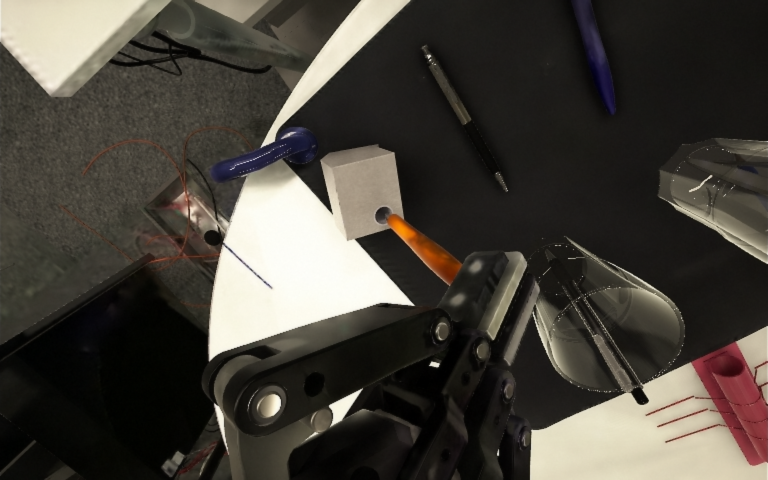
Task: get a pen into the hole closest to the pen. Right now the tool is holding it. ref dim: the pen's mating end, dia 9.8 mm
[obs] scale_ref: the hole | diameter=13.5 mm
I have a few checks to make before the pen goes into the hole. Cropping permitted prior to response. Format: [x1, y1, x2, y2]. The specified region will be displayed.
[330, 160, 430, 260]
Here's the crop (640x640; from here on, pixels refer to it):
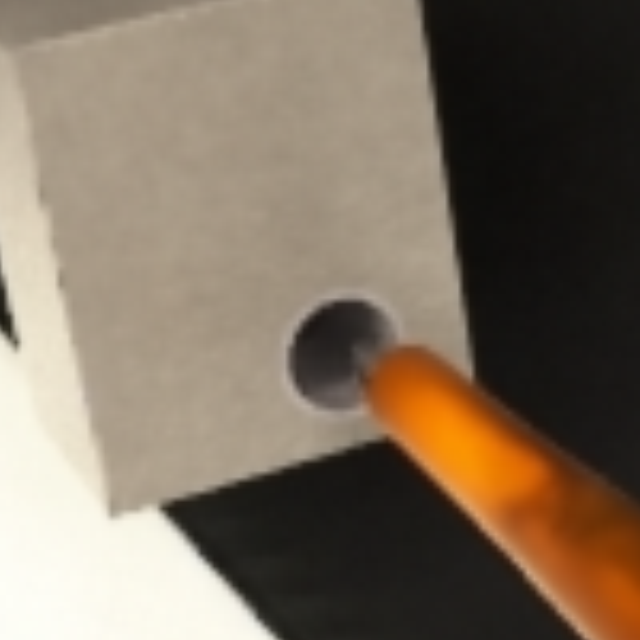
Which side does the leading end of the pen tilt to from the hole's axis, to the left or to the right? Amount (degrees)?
Right, 4.4°
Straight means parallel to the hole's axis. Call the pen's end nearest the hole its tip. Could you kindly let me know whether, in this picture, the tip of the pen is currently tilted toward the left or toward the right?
The tip is tilted toward the right.
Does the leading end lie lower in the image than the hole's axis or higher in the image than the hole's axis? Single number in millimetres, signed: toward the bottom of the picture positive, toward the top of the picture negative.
-2
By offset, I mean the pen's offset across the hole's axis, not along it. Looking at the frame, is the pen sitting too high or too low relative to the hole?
Too high
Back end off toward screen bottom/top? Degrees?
Toward screen top, 2.2°
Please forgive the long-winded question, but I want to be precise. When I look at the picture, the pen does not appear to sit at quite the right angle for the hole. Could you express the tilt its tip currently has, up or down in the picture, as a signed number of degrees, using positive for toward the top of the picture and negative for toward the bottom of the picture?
-2.2°
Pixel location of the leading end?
(362, 348)
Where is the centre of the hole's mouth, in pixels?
(343, 355)
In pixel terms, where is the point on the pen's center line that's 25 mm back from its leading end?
(430, 407)
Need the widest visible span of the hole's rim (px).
117 px
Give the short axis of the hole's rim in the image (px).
104 px
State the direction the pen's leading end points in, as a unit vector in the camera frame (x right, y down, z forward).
[-0.28, -0.31, 0.91]
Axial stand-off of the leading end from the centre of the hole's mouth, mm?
3 mm
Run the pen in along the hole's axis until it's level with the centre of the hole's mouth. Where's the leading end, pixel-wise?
(352, 341)
